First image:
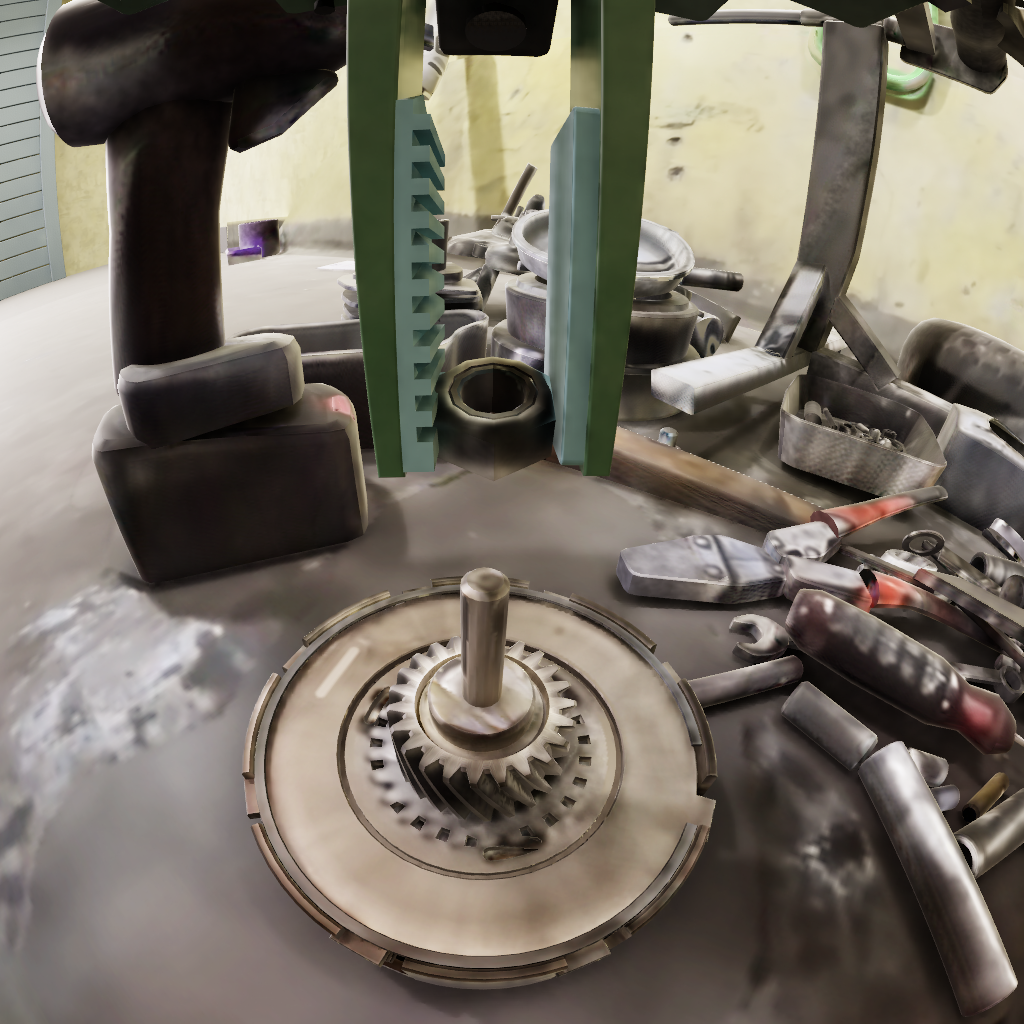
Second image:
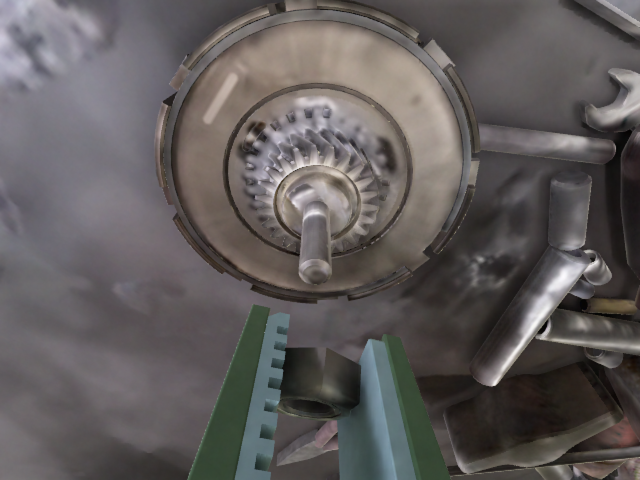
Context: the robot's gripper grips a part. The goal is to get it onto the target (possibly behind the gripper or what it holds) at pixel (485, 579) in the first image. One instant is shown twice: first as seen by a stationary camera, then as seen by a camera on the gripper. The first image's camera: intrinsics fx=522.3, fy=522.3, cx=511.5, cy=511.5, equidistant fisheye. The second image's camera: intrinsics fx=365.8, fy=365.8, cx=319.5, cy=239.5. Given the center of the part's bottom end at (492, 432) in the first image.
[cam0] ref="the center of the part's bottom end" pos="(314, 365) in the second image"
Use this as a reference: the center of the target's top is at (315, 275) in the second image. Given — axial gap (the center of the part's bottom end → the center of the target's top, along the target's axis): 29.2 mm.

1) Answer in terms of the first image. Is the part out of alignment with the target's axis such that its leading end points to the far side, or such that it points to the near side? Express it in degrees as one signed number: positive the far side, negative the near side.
18
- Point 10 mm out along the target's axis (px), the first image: (487, 536)
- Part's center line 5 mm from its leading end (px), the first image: (493, 407)
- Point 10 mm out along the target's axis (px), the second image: (314, 300)
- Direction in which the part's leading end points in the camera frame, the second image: [0.12, -0.76, 0.64]
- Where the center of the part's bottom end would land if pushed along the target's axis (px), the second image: (316, 274)
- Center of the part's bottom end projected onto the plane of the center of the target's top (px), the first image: (486, 579)
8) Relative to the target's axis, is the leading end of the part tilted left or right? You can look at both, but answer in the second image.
Right
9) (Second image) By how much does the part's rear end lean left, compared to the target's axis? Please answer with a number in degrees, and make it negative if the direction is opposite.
6
